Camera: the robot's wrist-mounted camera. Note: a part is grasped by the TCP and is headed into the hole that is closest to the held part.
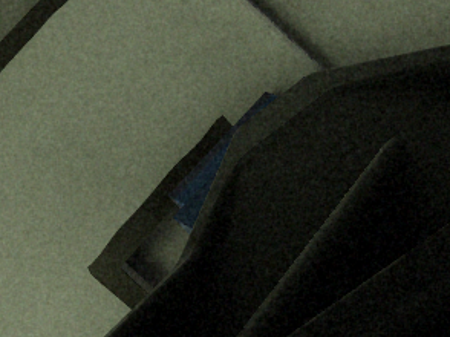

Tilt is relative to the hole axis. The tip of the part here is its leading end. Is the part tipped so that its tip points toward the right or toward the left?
Its tip points toward the left.
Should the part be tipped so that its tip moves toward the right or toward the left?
Its tip should move toward the right.
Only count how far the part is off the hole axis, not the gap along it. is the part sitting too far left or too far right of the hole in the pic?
too far right
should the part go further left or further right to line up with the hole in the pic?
further left
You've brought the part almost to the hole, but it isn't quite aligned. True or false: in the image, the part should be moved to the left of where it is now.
True
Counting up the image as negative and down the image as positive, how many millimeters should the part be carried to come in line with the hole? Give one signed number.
+8.2 mm
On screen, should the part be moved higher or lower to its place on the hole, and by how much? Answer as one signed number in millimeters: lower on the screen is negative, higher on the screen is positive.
-8.2 mm
